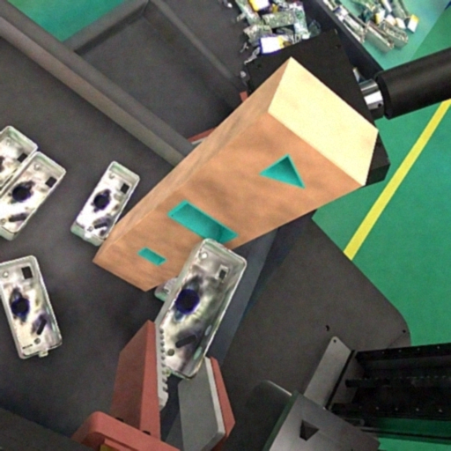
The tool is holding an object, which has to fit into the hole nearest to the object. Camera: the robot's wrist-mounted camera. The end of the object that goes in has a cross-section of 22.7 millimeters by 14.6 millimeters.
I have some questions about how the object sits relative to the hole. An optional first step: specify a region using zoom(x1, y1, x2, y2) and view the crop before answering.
zoom(90, 191, 350, 451)
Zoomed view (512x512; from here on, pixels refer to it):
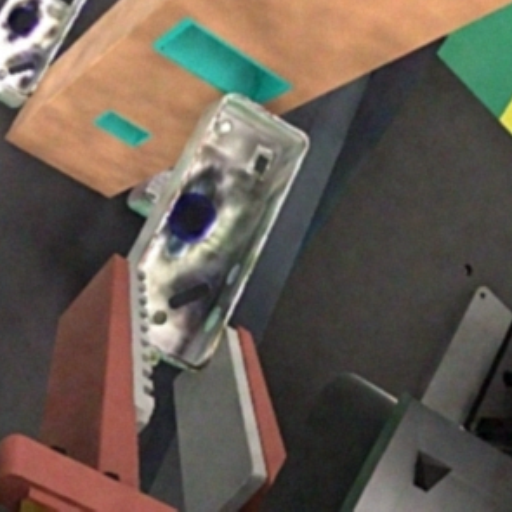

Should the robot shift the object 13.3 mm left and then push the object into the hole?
Not yet. Tilt the object's tail end 3.6° right and 8.3° towards the camera, pivoting on its leading end. Roll it 5.6° clockwise, as seen from its tail end. Then make that move, and push it straight in.

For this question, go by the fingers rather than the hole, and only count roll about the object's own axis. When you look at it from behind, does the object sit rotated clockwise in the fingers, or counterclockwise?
counterclockwise

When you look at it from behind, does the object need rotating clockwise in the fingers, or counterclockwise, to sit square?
clockwise
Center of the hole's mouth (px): x=220, y=66
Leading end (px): x=262, y=114
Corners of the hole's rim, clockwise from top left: x=159, y=48, x=191, y=23, x=284, y=84, x=247, y=104
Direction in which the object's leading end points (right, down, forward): [0.42, -0.83, 0.36]
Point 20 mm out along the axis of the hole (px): x=188, y=137
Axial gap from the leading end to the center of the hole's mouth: 7.5 mm
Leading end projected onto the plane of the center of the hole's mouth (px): x=273, y=87
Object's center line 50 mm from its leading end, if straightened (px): x=179, y=317
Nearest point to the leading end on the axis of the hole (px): x=209, y=92
